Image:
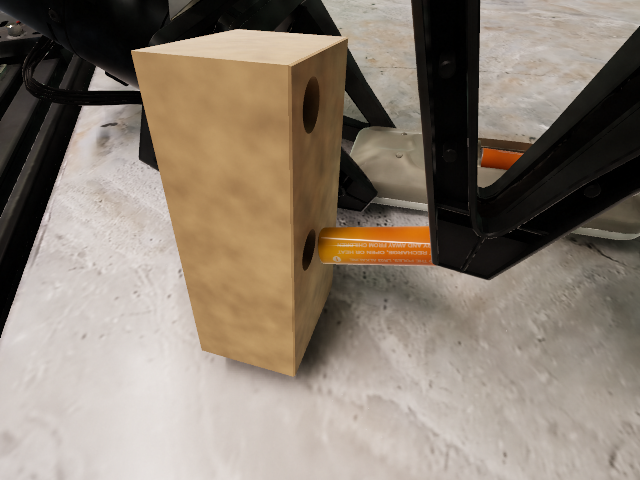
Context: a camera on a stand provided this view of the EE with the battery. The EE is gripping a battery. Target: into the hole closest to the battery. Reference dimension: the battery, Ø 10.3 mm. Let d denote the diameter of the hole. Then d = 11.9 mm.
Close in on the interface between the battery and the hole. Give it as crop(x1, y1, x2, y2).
crop(300, 170, 480, 350)
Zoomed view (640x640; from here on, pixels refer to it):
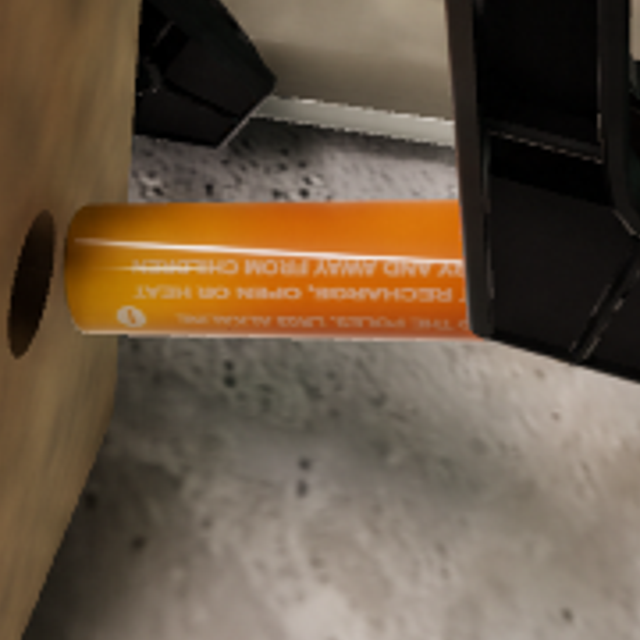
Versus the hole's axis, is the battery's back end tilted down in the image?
no
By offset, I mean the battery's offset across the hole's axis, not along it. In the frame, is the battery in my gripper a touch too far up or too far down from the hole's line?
up
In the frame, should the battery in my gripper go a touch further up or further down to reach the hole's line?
down
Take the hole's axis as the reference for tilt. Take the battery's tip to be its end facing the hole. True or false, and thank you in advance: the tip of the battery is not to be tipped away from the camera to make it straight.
True
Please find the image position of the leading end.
[78, 268]
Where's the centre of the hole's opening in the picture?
[32, 283]
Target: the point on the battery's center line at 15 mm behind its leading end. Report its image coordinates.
[265, 269]
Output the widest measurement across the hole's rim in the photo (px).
151
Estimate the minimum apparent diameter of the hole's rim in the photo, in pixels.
37
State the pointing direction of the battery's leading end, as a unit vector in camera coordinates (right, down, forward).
[-0.94, 0.00, 0.34]
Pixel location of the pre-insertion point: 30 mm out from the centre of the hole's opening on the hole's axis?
[419, 363]
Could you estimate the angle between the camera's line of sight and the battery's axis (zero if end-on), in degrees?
70.6
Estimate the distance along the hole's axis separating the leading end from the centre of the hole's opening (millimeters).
2.9
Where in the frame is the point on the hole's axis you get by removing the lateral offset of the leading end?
[68, 291]
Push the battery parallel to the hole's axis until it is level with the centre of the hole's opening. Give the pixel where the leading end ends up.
[43, 261]
